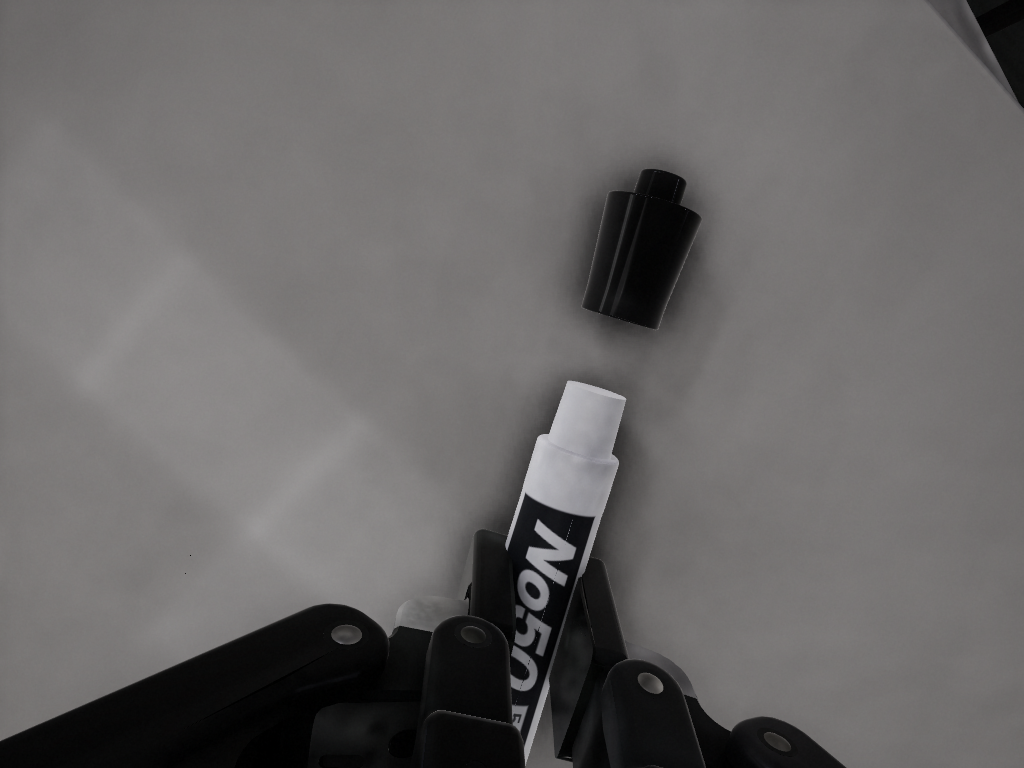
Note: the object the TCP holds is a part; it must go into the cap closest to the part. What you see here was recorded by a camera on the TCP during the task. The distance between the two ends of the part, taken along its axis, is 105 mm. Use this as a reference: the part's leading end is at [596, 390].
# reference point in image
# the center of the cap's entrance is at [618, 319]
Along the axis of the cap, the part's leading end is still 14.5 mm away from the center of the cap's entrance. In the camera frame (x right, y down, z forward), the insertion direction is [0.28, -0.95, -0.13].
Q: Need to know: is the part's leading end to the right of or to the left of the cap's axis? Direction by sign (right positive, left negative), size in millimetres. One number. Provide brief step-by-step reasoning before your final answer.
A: Leading end at [596, 390], cap at [618, 319]
Gap along the axis ≈ 14.5 mm
Pushed straight in, it lands at [619, 319]
Its miss has a component of 0.2 px right
Scale that way ≈ 5.16 px/mm
Offset = 0.2 / 5.16 = 0.0 mm
So: 0.0
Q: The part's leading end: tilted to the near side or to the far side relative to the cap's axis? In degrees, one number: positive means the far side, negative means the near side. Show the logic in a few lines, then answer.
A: Leading end at [596, 390]
50 mm back along its center line: [525, 620]
If it were straight, that would be at [524, 619]
The difference has a component of 0.7 px to the near side
At about 2.15 px/mm, that's 0.7 / 2.15 = 0.3 mm
Its rear end leans asin(0.3 / 50) = 0° that way
So: 0
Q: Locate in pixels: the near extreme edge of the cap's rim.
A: [618, 319]
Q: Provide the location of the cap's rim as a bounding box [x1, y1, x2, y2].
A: [586, 309, 651, 328]
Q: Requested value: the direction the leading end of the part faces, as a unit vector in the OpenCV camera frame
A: [0.28, -0.95, -0.13]
